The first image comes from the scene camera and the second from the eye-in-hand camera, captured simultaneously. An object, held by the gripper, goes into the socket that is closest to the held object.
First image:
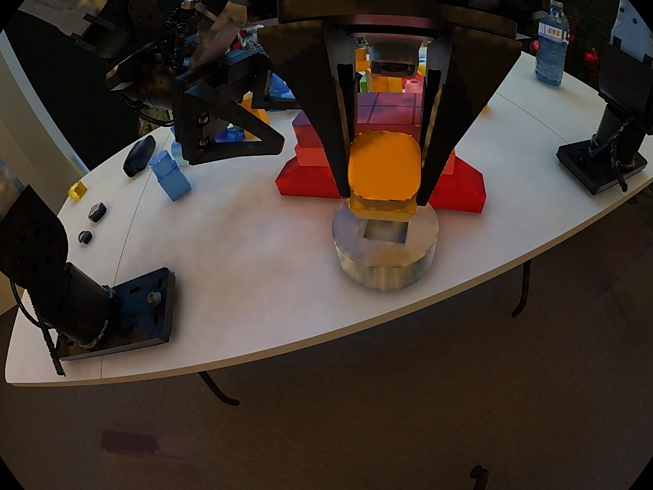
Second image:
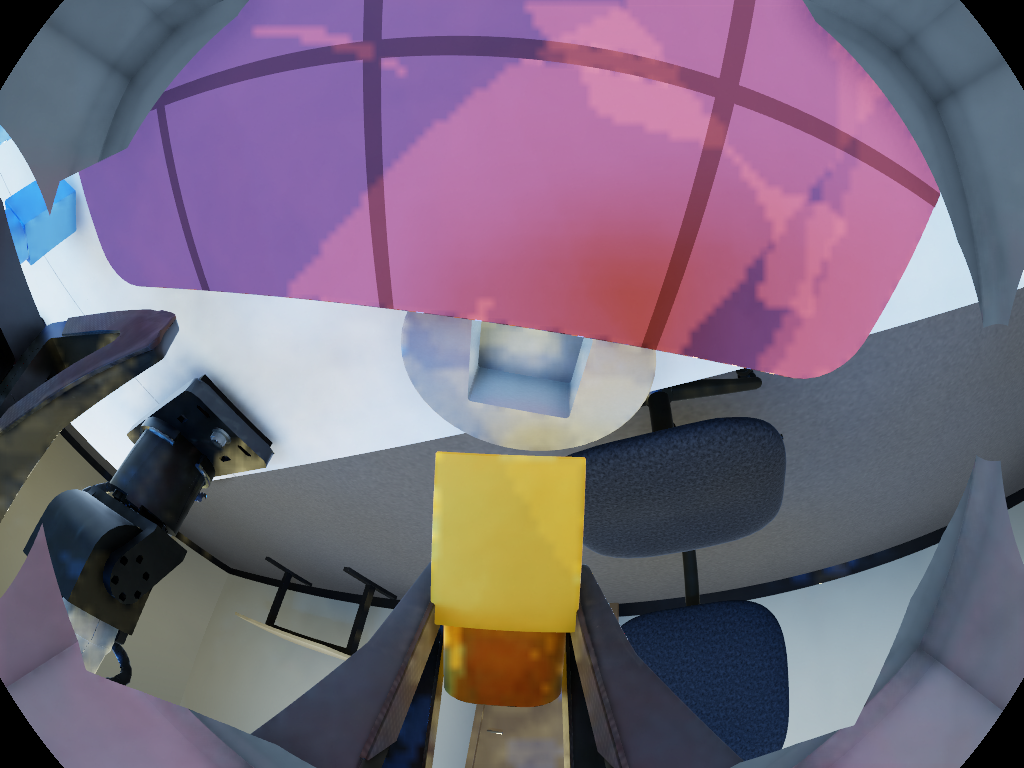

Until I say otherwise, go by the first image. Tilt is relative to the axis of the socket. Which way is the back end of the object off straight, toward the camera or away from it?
Toward the camera, by 35°.
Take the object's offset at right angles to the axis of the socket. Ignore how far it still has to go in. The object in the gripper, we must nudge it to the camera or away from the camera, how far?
Away from the camera, 2.3 mm.
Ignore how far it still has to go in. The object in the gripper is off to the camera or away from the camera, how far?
To the camera, 2.3 mm.
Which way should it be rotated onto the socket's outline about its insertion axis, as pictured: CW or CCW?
CW
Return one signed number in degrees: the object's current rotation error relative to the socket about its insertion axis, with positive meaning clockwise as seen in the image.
-6
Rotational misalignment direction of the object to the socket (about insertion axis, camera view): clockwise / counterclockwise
counterclockwise
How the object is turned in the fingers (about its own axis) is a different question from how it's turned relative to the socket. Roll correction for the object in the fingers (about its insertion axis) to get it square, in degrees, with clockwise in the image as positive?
2°
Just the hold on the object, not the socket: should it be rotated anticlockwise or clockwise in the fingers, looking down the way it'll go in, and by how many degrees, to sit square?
Clockwise, 2°
